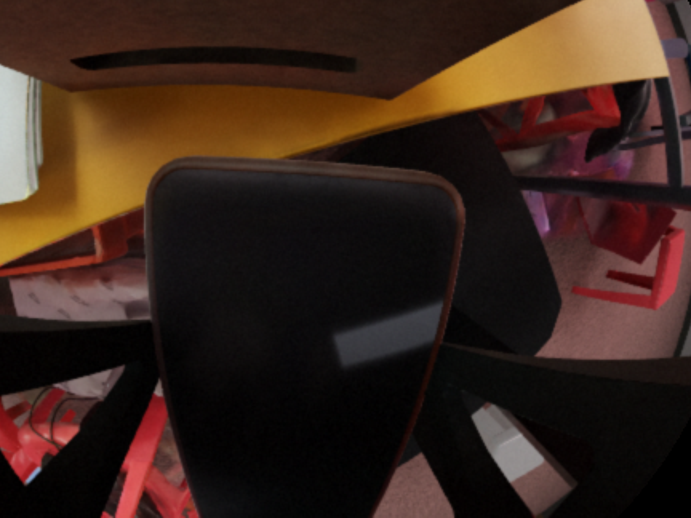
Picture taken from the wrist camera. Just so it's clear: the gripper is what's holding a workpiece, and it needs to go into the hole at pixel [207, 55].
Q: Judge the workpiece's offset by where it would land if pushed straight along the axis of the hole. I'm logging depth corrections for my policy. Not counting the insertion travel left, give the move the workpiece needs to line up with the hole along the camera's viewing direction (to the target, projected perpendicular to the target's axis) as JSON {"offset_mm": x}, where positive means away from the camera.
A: {"offset_mm": 7.8}

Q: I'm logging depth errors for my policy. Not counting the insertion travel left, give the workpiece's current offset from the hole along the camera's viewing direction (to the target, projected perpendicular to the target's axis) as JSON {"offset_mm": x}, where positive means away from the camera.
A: {"offset_mm": -7.8}

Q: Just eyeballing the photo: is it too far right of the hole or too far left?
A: It's too far right.

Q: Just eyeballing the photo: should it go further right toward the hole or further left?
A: It should go further left.
